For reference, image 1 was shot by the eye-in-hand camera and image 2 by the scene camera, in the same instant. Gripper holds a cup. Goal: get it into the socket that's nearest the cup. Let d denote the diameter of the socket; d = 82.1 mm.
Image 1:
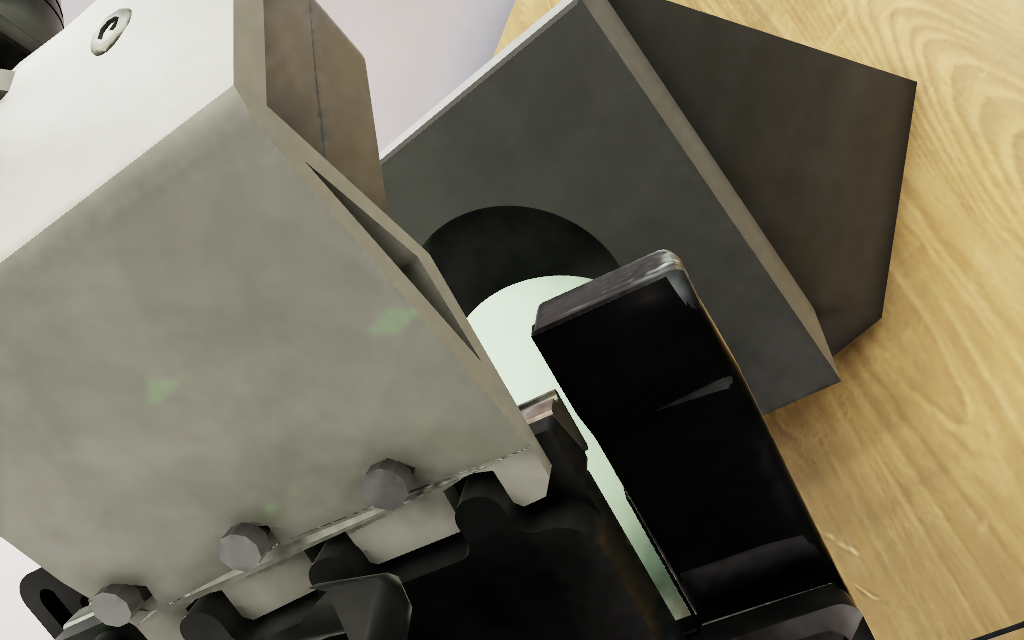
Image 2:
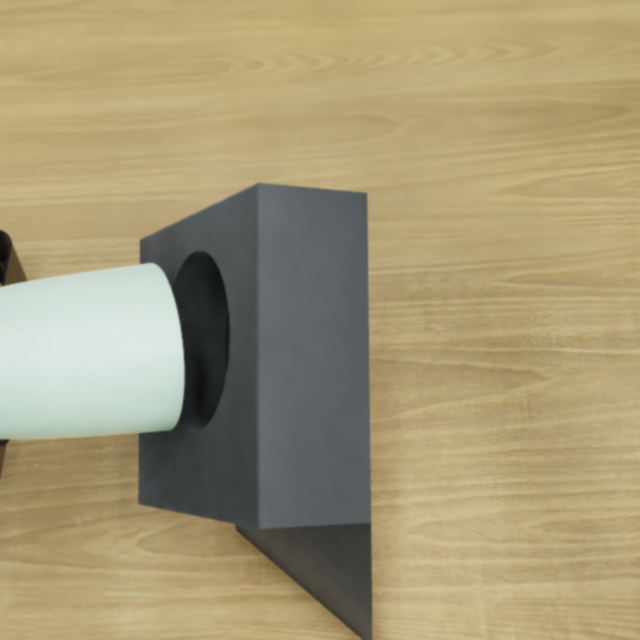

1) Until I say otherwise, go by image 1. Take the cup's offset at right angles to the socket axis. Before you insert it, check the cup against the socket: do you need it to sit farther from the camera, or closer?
Closer

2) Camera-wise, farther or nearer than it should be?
Farther

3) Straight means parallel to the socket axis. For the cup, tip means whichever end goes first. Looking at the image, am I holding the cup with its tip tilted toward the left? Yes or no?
Yes

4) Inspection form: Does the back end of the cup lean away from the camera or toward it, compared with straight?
The back end leans 3° toward the camera.

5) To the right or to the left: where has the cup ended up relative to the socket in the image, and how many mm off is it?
To the right, 20 mm
